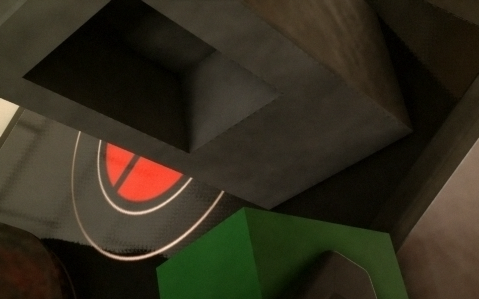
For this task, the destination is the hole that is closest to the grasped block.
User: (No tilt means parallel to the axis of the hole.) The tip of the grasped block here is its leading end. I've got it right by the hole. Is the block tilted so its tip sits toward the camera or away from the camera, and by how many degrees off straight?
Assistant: Tip toward the camera, 3°
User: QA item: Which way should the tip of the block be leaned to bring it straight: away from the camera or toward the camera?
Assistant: The tip should be leaned 3° away from the camera.
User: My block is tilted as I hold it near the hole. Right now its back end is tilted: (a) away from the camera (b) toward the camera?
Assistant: a
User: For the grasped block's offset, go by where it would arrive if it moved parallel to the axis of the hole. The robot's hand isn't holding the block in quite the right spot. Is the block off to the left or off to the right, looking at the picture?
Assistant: It's off to the right.
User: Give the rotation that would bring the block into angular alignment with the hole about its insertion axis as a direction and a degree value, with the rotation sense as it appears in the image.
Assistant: clockwise 9 deg
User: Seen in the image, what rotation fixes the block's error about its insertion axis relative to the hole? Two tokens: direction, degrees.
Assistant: clockwise 9
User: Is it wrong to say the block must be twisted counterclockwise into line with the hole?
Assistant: Yes
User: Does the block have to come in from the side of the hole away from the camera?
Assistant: Yes
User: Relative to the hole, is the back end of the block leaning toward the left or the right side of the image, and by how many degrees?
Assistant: Toward the right side, 2 degrees
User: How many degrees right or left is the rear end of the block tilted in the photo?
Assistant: 2° right.
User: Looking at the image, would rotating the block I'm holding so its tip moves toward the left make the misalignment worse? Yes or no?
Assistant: Yes
